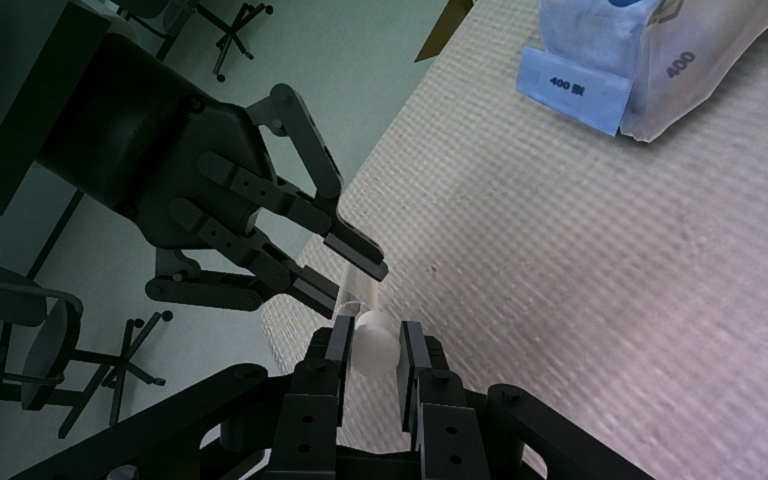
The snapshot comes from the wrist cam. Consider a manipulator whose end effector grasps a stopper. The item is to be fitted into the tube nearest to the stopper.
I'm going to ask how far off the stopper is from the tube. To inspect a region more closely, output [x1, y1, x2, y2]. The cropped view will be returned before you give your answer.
[310, 230, 470, 390]
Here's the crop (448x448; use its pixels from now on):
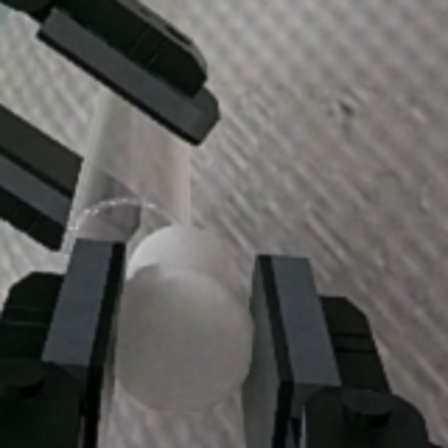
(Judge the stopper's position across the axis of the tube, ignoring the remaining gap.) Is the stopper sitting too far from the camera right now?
Yes
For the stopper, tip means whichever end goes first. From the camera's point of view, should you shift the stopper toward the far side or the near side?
The near side
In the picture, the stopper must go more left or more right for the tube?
More left
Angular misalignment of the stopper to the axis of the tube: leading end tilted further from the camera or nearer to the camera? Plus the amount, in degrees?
further, 5°
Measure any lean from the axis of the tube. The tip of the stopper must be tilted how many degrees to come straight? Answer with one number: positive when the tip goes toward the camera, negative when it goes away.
+5°
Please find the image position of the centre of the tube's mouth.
(126, 261)
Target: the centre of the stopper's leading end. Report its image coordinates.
(181, 275)
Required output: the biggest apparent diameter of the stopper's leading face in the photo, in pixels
108 px
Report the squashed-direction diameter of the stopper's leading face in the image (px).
105 px
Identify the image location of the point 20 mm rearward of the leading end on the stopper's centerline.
(181, 319)
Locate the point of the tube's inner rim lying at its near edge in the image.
(129, 206)
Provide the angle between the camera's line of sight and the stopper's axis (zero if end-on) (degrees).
17°
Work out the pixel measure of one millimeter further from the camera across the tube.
6.2
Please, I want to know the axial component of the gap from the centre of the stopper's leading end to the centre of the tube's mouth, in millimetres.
1.2 mm
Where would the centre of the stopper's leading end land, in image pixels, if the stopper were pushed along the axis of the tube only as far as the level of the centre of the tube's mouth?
(181, 272)
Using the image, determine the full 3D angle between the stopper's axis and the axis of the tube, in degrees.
5°
